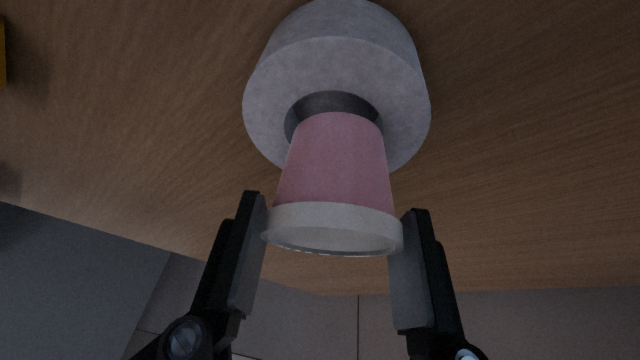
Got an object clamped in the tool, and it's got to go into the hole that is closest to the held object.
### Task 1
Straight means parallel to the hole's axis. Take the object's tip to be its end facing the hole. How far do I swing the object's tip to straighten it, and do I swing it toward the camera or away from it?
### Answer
9°, away from the camera
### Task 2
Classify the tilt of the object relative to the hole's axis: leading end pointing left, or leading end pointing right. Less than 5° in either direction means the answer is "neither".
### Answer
neither
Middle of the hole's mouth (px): (332, 134)
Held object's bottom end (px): (337, 143)
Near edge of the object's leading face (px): (341, 111)
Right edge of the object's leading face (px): (381, 146)
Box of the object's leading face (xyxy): [293, 111, 383, 165]
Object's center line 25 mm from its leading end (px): (334, 188)
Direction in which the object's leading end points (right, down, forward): [0.09, -0.90, 0.44]
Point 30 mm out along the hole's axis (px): (327, 182)
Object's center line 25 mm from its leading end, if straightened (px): (333, 184)
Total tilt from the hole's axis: 9°
